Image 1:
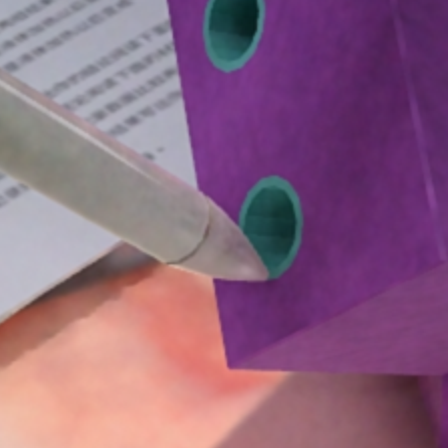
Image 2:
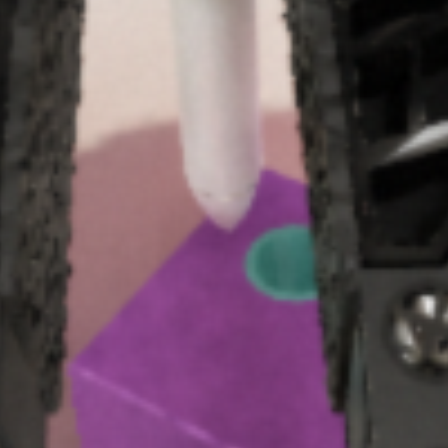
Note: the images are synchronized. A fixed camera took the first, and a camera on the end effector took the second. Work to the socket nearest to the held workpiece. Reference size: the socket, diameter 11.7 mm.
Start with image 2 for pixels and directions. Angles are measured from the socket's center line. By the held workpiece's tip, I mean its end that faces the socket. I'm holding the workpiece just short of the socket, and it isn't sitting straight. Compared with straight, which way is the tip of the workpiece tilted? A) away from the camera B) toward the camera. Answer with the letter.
A

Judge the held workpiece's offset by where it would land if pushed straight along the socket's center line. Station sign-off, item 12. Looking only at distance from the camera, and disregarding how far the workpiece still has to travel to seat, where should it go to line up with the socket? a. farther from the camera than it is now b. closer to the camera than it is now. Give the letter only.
b

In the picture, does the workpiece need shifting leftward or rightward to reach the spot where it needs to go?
It needs shifting rightward.
